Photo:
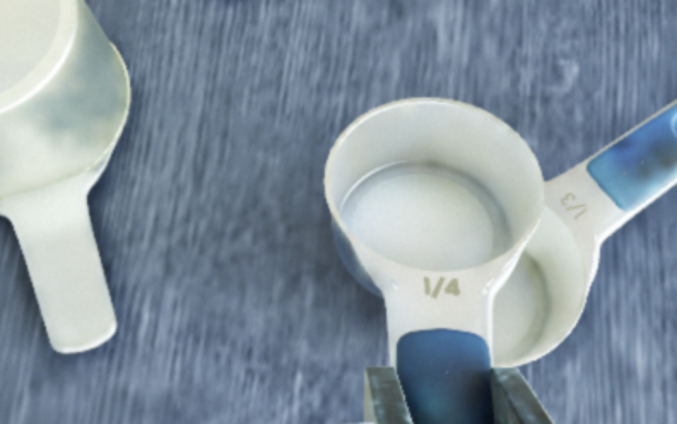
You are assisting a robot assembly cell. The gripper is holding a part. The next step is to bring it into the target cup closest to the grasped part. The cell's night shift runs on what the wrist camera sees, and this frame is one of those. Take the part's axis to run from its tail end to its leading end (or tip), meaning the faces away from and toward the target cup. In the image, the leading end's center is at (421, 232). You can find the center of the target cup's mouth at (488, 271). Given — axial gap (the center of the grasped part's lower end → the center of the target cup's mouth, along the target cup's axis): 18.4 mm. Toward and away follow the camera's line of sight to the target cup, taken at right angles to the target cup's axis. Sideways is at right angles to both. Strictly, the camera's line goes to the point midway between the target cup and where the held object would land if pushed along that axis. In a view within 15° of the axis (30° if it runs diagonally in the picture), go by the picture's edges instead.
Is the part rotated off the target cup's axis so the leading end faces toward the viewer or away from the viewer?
Toward
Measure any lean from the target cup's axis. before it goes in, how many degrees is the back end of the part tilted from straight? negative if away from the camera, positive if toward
-10°
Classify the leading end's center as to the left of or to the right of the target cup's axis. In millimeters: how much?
24.4 mm left
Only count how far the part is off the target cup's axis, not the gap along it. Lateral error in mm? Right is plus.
-24.4 mm
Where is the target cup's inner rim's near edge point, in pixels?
(452, 355)
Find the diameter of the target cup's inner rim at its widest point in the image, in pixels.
191
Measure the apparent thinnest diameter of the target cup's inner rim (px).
176
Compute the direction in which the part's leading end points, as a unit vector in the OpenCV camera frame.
[-0.02, 0.41, 0.91]
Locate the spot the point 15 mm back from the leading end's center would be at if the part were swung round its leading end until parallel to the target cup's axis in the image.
(428, 211)
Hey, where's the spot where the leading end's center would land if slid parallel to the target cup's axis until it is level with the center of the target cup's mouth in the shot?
(415, 255)
